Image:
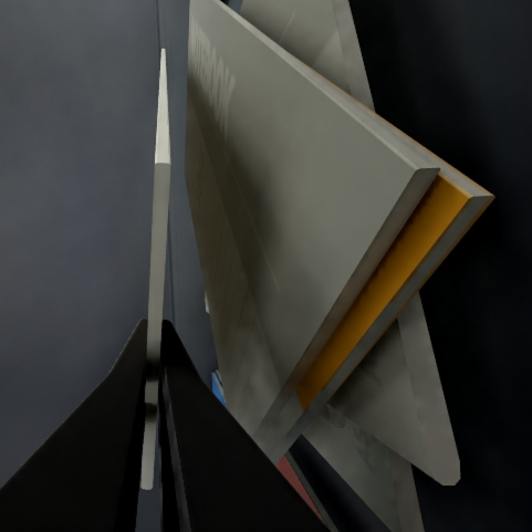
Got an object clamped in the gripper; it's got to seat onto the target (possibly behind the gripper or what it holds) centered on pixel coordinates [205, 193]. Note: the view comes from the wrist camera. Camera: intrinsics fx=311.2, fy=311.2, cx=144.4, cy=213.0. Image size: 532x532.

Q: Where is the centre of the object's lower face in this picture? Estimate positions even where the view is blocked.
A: (160, 208)

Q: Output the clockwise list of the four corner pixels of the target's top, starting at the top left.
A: (187, 24), (335, 293), (235, 465), (184, 177)

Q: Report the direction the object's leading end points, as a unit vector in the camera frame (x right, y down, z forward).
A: [1.00, 0.03, -0.04]

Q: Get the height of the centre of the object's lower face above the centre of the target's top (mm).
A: 23 mm

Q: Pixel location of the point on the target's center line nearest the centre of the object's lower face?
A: (160, 196)

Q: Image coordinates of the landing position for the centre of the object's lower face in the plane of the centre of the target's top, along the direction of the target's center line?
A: (203, 206)

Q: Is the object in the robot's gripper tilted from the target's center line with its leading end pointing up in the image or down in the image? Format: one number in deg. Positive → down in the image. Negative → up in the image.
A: 5

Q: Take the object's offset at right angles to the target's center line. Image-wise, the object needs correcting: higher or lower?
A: Higher

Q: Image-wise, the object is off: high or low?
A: Low

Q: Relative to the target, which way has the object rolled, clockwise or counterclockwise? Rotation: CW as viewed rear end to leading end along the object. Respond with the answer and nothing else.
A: Counterclockwise

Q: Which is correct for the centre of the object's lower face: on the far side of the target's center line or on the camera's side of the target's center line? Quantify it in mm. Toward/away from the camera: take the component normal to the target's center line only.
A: Unclear from this view: somewhere between 2 mm to the camera's side and 13 mm to the far side. A closer look or another angle would help.

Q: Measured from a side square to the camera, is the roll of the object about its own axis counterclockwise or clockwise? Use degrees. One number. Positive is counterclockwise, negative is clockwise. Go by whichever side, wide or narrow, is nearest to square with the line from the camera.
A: -32
